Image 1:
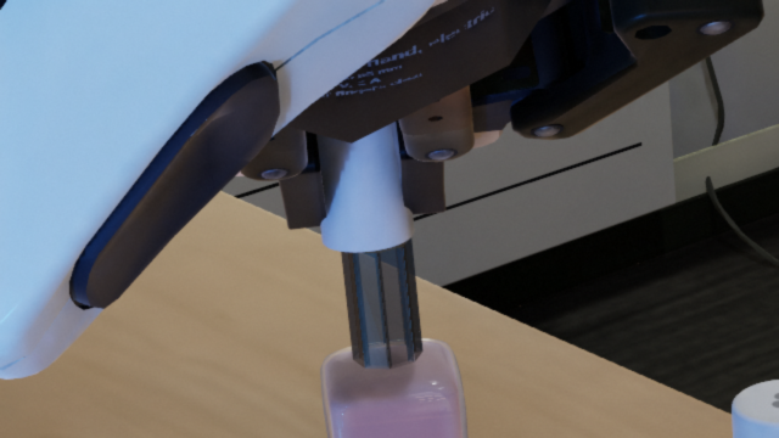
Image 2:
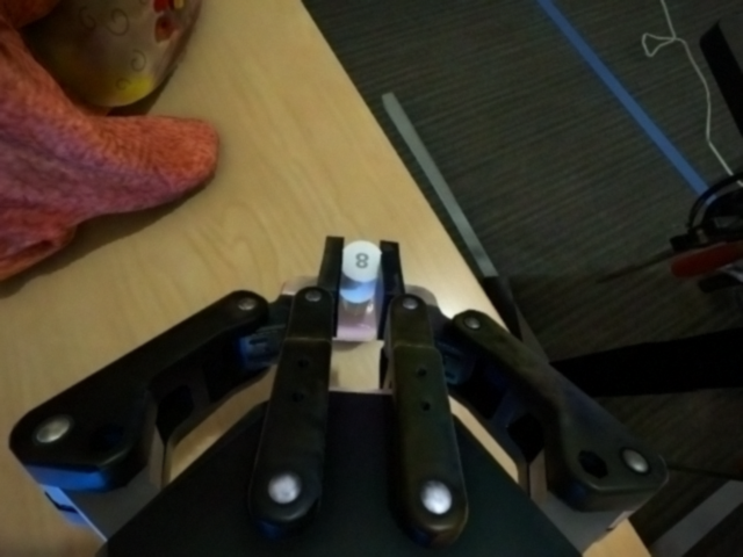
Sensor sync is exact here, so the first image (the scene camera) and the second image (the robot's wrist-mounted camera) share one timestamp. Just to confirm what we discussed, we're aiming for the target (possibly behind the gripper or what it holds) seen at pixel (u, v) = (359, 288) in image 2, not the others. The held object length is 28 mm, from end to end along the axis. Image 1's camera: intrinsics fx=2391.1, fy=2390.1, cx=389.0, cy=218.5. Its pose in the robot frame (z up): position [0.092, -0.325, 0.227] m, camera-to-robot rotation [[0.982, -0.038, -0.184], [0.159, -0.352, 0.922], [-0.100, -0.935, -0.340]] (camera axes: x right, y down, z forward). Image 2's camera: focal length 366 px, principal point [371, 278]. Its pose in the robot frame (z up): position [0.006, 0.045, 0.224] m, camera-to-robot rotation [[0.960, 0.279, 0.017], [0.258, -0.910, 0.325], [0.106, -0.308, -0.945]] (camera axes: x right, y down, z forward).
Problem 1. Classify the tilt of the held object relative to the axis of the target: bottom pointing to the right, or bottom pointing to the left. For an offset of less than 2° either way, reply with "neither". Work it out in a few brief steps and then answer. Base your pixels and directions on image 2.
Bottom at [357, 283]
20 mm back along its center line: [360, 267]
If it were straight, that would be at [360, 268]
The difference has a component of 0.4 px to the left
At about 2.54 px/mm, that's 0.4 / 2.54 = 0.2 mm
Its back end leans asin(0.2 / 20) = 1° that way, so its bottom points to the right
Final answer: neither
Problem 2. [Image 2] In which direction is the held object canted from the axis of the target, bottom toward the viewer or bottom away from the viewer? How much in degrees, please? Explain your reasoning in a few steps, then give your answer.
If it were straight, the held object would be seen about 18° from end-on
It's seen about 19° from end-on
Its back end leans 19 - 18 = 1° away from the viewer, so its bottom points toward the viewer
Final answer: 1° toward
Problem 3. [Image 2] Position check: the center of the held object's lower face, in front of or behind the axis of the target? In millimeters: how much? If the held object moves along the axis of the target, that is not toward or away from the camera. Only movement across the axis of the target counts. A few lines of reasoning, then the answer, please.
Image 2: bottom at [357, 283], target at [359, 288]
Image 1: bottom at [368, 236], target at [376, 240]
Let g be the gap along the axis, d the offset away from image 2's camera, and s the offset to the right in image 2
s ≈ -1.7 mm
In image 2 it looks 1.9 mm out along the axis: 0.29 g + 0.96 d + 0.02 s = 1.9
In image 1 it looks 0.9 mm out along the axis: 0.94 g + 0.34 d - 0.06 s = 0.9
Solving: g = 0.1 mm, d = 2.0 mm
Final answer: 2.0 mm behind
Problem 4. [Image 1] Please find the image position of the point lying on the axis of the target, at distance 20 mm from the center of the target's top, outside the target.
[365, 141]
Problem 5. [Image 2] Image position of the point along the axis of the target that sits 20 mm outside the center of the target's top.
[363, 274]
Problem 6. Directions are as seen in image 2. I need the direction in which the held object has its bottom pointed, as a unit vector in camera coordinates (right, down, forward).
[-0.10, 0.33, 0.94]
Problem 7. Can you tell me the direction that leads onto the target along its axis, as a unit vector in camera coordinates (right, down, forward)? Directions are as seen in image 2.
[-0.11, 0.31, 0.95]
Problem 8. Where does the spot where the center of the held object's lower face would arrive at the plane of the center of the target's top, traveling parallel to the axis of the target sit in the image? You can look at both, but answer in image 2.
[357, 283]
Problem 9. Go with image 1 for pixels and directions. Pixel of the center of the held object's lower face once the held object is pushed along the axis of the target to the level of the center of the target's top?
[368, 237]
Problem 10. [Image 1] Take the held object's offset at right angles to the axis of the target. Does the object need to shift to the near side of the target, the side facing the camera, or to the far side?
near
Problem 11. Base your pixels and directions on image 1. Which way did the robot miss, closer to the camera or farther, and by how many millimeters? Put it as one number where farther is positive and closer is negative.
+2.2 mm
